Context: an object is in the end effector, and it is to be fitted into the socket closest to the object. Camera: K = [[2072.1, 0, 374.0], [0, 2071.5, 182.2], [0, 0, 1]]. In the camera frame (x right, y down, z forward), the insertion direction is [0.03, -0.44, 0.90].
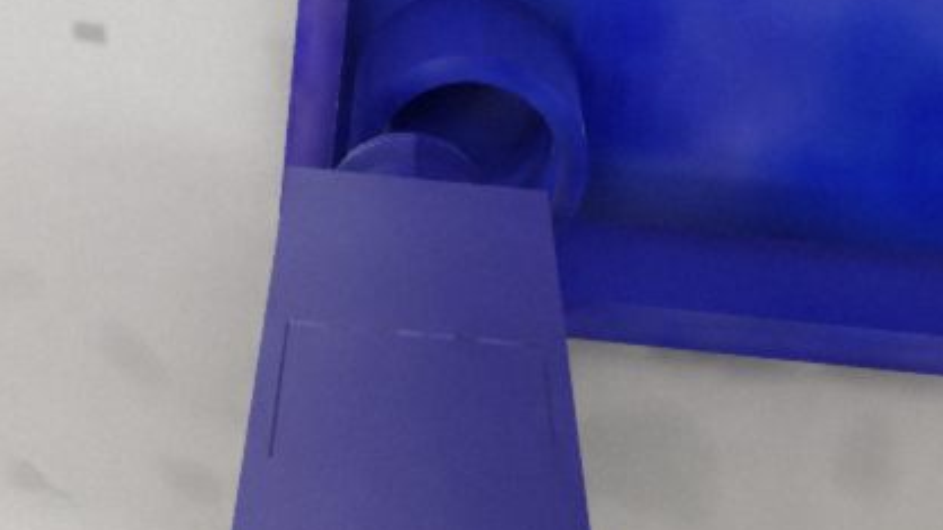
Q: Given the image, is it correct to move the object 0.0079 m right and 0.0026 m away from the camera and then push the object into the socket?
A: Not yet. Swing the object's tail end 2° away from the camera, pivoting on its leading end. Then make that move, and guide it straight in.
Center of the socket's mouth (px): (467, 166)
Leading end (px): (407, 203)
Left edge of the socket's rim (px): (374, 166)
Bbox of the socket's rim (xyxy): [375, 81, 559, 247]
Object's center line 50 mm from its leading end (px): (402, 400)
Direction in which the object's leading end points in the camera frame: [0.02, -0.41, 0.91]
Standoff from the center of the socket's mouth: 0.0164 m
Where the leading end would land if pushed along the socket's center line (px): (408, 149)
